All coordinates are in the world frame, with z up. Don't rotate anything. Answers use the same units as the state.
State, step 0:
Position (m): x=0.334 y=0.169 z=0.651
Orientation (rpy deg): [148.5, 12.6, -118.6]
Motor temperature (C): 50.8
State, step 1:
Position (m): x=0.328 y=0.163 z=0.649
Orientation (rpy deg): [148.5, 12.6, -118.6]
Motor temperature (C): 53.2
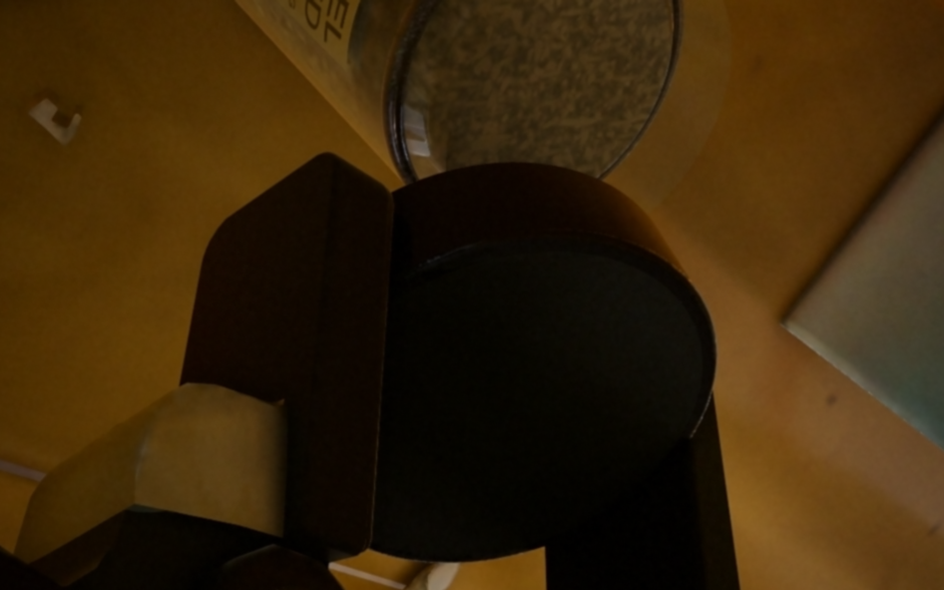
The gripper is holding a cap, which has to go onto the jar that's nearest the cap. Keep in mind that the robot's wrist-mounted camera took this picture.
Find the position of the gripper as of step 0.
x=0.334 y=0.169 z=0.651
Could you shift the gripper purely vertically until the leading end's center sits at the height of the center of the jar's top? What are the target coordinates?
x=0.328 y=0.163 z=0.636
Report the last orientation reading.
[148.5, 12.6, -118.6]
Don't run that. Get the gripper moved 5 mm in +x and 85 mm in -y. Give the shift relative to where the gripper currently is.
x=0.005 y=-0.085 z=0.000
